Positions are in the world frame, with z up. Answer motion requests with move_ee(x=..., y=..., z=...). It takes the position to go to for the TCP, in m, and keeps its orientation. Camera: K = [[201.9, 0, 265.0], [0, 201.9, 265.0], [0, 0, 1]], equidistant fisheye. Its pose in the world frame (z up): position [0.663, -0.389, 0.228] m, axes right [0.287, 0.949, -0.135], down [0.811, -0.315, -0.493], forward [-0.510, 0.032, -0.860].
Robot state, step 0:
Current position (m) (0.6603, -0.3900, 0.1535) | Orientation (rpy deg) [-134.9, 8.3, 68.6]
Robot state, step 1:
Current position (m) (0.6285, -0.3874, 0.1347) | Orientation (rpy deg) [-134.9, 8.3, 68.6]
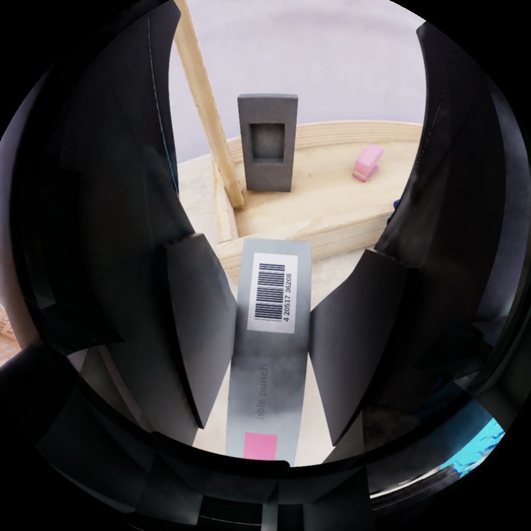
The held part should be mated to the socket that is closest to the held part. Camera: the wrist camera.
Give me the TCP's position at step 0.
(0.6603, -0.3900, 0.1535)
